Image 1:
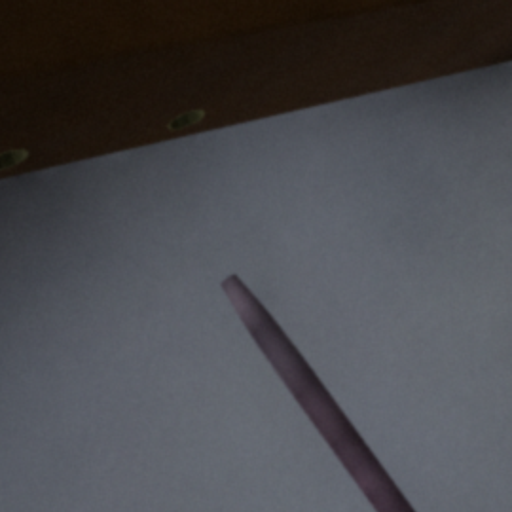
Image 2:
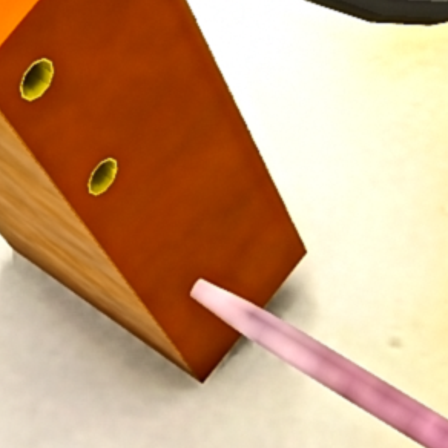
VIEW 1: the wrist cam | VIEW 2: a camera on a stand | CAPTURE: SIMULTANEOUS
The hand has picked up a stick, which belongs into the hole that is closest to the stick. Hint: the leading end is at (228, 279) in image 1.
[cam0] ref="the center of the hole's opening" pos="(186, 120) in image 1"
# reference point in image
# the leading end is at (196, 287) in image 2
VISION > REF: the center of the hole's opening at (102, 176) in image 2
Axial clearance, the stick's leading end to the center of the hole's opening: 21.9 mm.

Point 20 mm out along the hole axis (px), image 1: (246, 249)
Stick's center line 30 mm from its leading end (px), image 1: (353, 453)
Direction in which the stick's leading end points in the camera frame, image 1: [-0.59, -0.81, 0.04]
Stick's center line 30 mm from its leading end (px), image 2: (401, 411)
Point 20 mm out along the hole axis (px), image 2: (215, 250)
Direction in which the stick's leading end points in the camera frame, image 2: [-0.81, -0.51, 0.29]
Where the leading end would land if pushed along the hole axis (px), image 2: (72, 203)
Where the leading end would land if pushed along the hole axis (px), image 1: (164, 140)

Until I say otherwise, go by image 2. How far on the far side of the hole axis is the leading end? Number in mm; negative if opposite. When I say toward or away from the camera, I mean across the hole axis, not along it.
-2.5

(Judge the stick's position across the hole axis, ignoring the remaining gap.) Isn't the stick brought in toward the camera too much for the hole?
Yes

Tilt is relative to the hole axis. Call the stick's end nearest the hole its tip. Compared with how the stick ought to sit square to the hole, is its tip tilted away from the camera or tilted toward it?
Toward it

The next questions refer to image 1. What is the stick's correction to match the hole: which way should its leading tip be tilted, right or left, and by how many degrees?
Right, 11 degrees

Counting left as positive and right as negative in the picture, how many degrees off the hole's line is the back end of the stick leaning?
-11°

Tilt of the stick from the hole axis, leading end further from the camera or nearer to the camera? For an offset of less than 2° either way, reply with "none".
none
